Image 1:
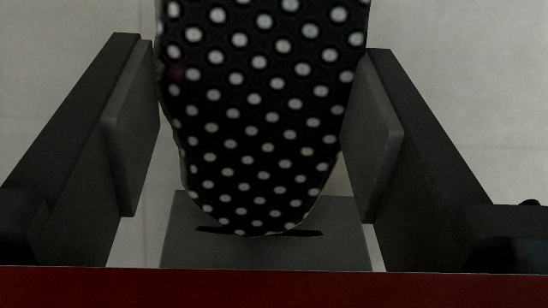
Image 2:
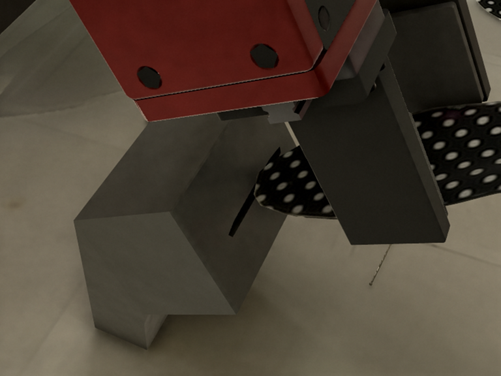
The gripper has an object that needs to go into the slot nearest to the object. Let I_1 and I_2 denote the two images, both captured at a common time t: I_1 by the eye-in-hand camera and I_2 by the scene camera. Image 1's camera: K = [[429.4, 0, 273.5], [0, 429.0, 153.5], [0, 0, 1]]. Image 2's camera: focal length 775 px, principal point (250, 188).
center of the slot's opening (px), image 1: (259, 231)
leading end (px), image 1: (252, 236)
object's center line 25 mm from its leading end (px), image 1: (254, 186)
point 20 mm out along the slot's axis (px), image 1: (263, 193)
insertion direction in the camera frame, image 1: [-0.08, 0.76, 0.64]
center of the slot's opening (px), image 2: (256, 189)
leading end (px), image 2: (257, 177)
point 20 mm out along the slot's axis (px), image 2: (305, 183)
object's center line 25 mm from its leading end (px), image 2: (320, 170)
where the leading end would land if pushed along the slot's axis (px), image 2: (255, 178)
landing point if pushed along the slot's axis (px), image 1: (252, 237)
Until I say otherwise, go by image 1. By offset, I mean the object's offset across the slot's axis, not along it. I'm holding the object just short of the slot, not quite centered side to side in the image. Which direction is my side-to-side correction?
Rightward.
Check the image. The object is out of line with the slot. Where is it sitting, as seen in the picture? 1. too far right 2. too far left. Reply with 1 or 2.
2
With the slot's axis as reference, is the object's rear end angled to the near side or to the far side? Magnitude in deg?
0 degrees
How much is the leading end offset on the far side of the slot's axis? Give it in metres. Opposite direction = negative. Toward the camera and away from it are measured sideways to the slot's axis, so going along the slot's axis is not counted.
-0.003
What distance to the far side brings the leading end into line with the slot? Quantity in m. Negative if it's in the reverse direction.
+0.003
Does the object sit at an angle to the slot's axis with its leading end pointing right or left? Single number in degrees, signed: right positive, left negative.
+1
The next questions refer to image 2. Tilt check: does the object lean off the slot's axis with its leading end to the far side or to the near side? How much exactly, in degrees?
near side, 1 degree
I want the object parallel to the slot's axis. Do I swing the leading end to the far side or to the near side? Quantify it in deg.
far side, 1 degree
